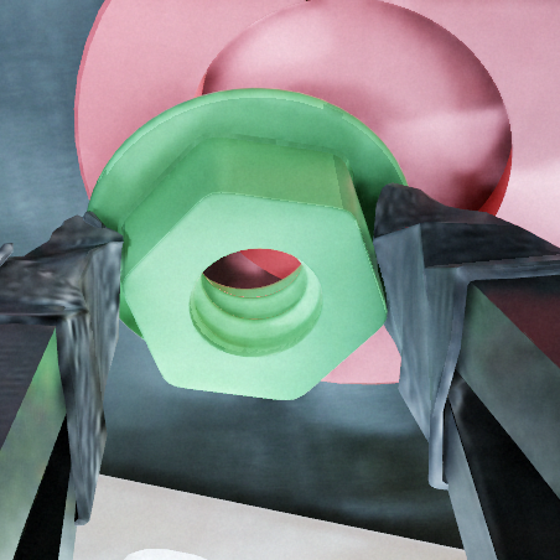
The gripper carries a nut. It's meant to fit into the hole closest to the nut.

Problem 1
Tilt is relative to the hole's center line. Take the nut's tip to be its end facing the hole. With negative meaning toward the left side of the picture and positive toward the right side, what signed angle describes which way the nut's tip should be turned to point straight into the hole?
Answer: +14°

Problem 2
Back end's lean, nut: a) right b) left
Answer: a

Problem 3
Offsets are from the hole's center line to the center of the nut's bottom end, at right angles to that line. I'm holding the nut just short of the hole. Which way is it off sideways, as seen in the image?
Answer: Left.

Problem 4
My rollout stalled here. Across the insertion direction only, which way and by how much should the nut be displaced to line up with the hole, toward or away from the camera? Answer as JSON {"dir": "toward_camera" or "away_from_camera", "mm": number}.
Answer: {"dir": "toward_camera", "mm": 5}
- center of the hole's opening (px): (345, 155)
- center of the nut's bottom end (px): (248, 230)
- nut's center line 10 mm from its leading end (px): (254, 285)
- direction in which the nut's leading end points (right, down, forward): [-0.01, -0.64, 0.77]
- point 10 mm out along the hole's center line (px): (333, 197)
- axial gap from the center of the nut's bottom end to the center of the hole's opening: 13 mm
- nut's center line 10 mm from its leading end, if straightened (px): (230, 279)
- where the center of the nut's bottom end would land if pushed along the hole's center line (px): (268, 174)
